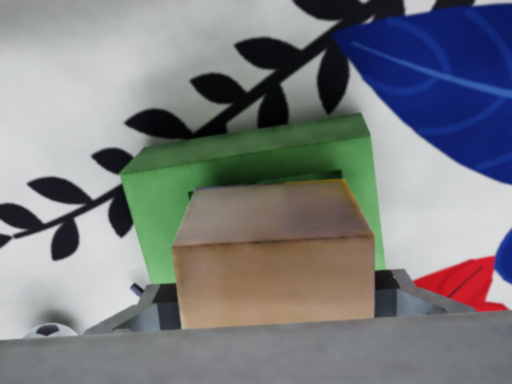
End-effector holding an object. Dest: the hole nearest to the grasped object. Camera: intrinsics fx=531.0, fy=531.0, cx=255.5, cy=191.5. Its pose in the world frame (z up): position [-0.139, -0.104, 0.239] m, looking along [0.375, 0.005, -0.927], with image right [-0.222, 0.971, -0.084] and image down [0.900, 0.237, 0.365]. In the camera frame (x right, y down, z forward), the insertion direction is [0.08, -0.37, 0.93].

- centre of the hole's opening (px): (276, 250)
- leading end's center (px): (274, 251)
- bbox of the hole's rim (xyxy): [187, 169, 360, 321]
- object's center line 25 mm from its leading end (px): (275, 280)
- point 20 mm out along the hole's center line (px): (274, 274)
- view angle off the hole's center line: 27.8°
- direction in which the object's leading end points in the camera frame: [0.01, -0.31, 0.95]
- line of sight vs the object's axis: 24.4°
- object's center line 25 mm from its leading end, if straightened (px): (270, 284)
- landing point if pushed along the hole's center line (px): (274, 244)
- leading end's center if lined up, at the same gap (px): (275, 257)
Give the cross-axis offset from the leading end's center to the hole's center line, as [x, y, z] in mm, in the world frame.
[2.5, 1.3, 0.0]
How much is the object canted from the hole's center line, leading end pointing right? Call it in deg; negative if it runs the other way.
-3.8
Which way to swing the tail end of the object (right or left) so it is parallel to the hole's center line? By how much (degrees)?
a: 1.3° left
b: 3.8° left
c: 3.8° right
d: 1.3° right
b
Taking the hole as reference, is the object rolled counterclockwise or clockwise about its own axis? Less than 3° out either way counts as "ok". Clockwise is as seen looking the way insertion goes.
clockwise
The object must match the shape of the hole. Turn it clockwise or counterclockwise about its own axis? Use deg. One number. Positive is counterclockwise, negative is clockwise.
6.6
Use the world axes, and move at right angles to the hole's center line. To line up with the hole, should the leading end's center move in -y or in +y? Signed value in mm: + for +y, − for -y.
1.3
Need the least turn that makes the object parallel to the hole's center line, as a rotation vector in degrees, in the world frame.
[3, 4, 0]
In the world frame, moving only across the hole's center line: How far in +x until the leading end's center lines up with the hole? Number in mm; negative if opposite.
2.5
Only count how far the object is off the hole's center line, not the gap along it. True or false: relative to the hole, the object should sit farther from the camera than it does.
True
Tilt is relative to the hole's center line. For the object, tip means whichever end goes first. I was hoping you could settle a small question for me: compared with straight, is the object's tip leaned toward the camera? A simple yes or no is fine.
No
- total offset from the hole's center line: 2.8 mm
